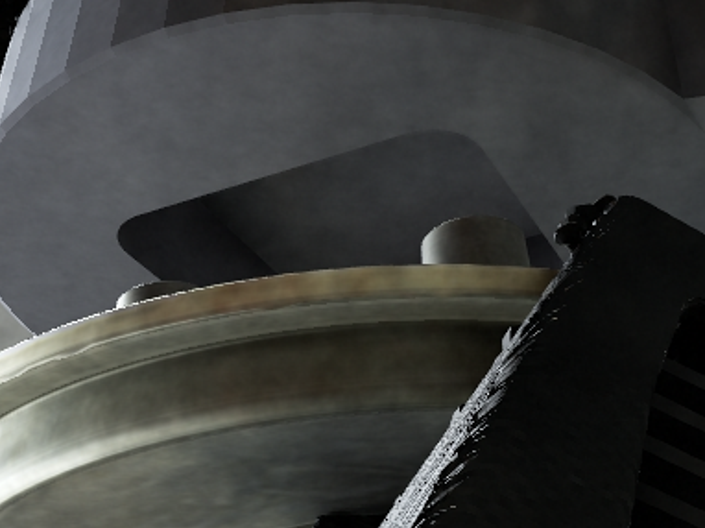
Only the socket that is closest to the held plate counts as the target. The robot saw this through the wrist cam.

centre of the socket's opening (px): [364, 275]
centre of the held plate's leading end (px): [364, 337]
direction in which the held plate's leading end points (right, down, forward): [-0.09, -0.80, 0.59]
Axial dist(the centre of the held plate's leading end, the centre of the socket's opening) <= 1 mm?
no
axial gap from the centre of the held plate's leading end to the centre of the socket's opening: 13.4 mm
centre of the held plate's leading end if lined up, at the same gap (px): [362, 359]
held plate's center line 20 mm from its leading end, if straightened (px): [360, 483]
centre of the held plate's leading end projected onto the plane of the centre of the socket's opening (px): [366, 252]
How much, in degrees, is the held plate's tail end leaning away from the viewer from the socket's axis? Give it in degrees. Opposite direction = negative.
3
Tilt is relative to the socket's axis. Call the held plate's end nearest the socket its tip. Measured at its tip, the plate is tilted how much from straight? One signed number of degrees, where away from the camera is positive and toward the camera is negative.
-3°
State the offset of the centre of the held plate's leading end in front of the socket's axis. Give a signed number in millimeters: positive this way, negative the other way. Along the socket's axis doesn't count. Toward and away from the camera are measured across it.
6.2
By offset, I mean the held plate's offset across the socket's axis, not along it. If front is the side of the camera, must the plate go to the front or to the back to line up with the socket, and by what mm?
To the back, 6.2 mm.
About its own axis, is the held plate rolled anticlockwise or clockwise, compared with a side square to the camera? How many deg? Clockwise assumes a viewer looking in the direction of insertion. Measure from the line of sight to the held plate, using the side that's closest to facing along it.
anticlockwise, 15°
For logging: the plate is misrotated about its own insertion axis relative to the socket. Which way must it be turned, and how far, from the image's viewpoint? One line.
counterclockwise 11 degrees
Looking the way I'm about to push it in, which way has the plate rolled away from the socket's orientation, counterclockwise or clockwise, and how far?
Clockwise, 11°.
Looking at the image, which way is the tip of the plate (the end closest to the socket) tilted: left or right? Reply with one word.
left
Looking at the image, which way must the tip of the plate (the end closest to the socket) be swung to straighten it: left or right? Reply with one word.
right
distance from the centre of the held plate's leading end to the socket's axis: 6.2 mm
